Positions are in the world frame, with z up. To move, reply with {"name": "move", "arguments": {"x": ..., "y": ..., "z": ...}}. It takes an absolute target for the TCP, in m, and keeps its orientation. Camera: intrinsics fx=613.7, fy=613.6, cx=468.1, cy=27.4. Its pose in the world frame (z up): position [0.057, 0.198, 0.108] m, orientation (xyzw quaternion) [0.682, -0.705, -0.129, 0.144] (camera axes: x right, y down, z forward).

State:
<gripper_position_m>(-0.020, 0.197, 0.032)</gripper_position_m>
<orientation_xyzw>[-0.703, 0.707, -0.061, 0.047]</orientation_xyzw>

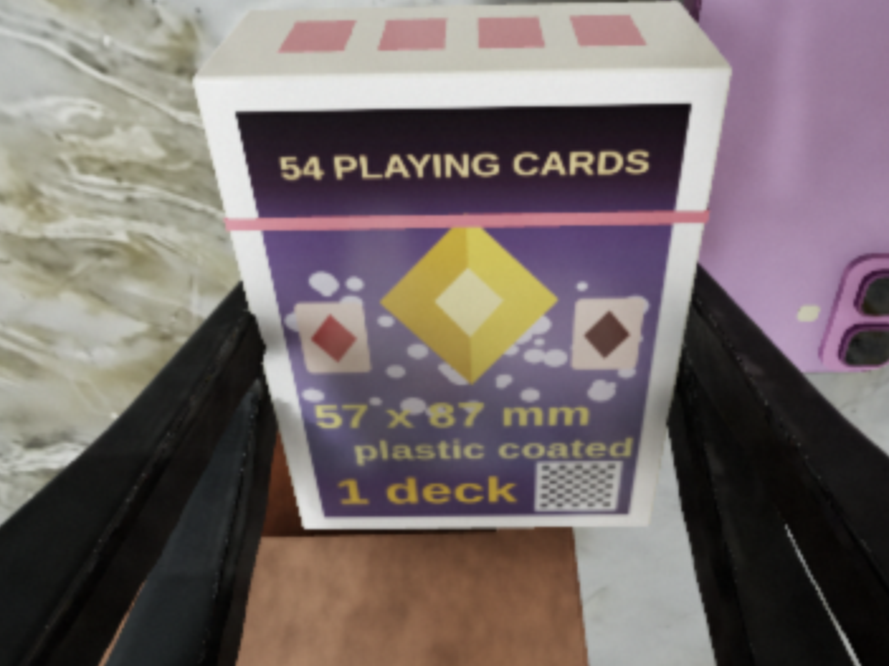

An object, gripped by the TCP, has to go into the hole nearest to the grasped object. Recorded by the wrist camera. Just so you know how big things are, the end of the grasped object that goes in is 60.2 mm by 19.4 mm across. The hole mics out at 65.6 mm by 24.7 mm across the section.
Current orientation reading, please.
[-0.703, 0.707, -0.061, 0.047]
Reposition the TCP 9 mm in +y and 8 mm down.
{"name": "move", "arguments": {"x": -0.020, "y": 0.206, "z": 0.024}}
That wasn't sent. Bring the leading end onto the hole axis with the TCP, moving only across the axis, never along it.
{"name": "move", "arguments": {"x": -0.018, "y": 0.225, "z": 0.026}}
